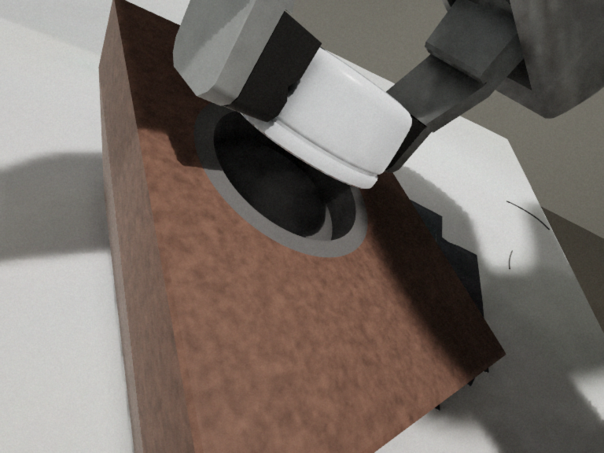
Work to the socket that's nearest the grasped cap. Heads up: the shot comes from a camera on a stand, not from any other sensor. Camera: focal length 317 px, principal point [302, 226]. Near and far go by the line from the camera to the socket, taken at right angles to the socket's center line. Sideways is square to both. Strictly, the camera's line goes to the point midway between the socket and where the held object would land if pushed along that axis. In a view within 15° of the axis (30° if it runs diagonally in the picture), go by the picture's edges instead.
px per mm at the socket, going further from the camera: 1.9
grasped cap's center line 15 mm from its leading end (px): [338, 87]

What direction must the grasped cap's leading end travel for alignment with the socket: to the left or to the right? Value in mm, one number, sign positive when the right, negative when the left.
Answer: 2

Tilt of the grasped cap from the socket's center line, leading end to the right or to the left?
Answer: right

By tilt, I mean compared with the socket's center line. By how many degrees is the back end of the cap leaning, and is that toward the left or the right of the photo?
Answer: 8°, toward the left.
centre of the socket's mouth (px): [292, 170]
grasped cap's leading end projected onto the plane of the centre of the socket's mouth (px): [286, 167]

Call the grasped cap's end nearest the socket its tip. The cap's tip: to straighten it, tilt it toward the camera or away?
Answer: Away, by 16°.

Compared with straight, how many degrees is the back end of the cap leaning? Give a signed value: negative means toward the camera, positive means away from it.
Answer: +16°
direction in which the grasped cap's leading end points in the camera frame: [-0.52, 0.77, 0.38]
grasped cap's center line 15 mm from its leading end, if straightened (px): [343, 95]
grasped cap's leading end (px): [305, 143]
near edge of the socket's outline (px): [259, 212]
